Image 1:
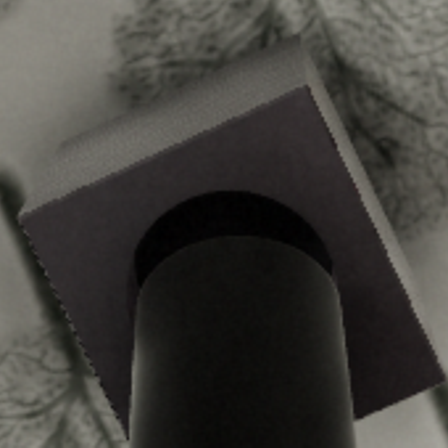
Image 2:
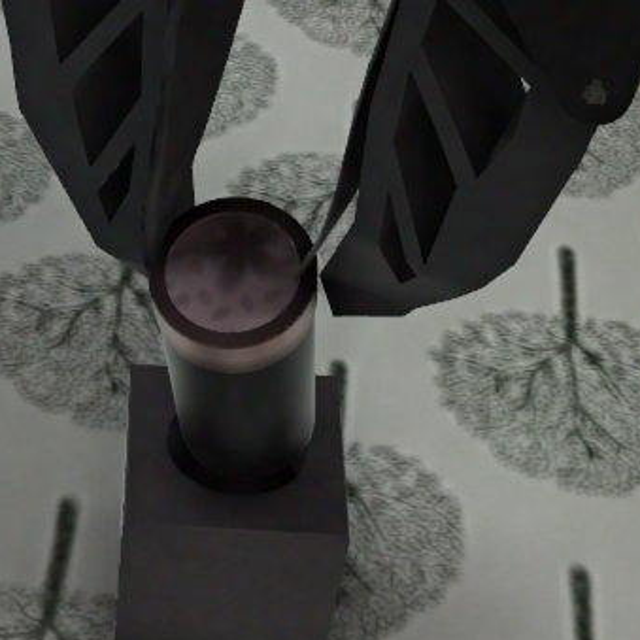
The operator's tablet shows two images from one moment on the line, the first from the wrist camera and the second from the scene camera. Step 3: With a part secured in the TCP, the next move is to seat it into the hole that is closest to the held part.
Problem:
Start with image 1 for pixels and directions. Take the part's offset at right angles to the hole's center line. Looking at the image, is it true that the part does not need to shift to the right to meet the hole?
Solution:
Yes
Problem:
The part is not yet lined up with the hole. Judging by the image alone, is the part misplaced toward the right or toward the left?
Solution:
Toward the right
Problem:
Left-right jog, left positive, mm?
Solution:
0.8 mm
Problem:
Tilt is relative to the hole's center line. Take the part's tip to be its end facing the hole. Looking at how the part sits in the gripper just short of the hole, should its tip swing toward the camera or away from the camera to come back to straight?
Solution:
Its tip should swing 24° away from the camera.
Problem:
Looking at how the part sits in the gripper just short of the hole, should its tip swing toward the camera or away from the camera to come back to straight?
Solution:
Its tip should swing 24° away from the camera.
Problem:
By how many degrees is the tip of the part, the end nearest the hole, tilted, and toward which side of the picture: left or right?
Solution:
3° to the left
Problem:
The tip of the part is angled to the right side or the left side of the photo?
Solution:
It is angled to the left side.
